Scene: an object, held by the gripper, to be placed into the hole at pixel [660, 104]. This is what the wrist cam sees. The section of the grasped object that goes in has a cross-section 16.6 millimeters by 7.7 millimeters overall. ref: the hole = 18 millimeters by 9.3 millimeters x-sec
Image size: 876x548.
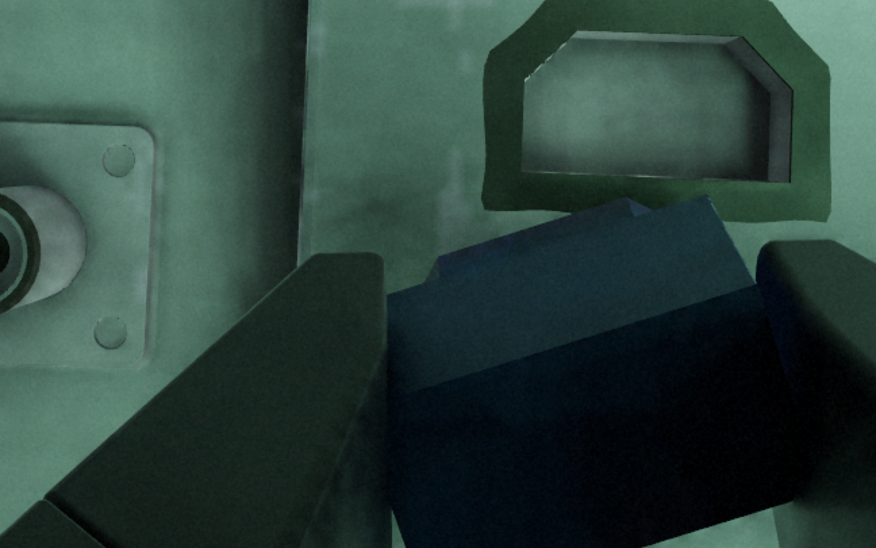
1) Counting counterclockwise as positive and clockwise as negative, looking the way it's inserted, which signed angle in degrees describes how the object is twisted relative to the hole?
22.0°
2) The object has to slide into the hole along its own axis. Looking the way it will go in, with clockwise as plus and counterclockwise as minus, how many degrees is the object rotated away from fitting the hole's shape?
-22.0°
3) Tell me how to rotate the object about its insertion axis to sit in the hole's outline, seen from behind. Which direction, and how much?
Clockwise, 22.0 degrees
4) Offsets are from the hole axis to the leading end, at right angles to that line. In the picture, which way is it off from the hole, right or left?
left
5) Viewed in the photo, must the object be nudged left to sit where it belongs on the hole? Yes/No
No
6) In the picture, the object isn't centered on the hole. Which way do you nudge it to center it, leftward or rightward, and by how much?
Rightward, 8 mm
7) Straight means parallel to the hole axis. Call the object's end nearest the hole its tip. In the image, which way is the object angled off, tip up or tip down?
Tip up
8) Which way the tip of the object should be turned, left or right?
It should be turned to the right.
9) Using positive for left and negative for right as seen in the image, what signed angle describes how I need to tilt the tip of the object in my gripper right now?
-2.9°
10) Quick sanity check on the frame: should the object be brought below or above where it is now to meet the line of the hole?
Above
